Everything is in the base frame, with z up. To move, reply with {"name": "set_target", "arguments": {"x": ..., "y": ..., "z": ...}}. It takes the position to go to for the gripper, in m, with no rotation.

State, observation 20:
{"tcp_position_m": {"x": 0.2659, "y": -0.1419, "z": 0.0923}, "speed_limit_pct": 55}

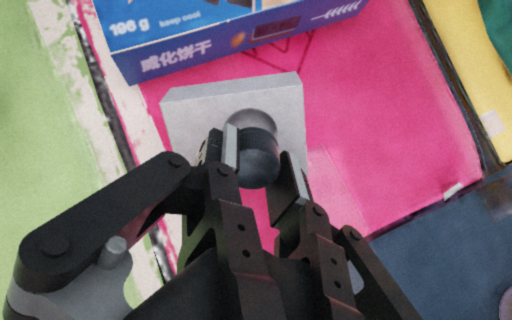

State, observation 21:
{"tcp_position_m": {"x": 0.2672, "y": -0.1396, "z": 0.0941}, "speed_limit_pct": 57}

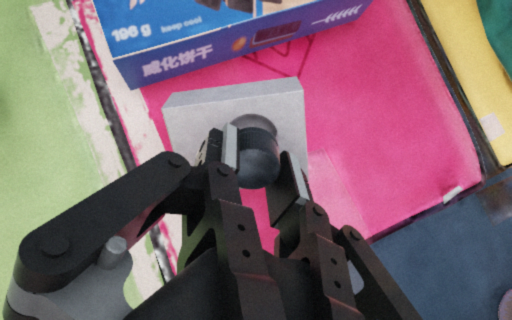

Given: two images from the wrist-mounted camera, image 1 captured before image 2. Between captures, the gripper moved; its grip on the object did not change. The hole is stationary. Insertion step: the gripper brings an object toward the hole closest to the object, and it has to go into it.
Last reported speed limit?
57%

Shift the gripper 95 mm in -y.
{"name": "set_target", "arguments": {"x": 0.2672, "y": -0.2346, "z": 0.0941}}

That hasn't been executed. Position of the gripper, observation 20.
{"x": 0.2659, "y": -0.1419, "z": 0.0923}

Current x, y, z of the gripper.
{"x": 0.2672, "y": -0.1396, "z": 0.0941}
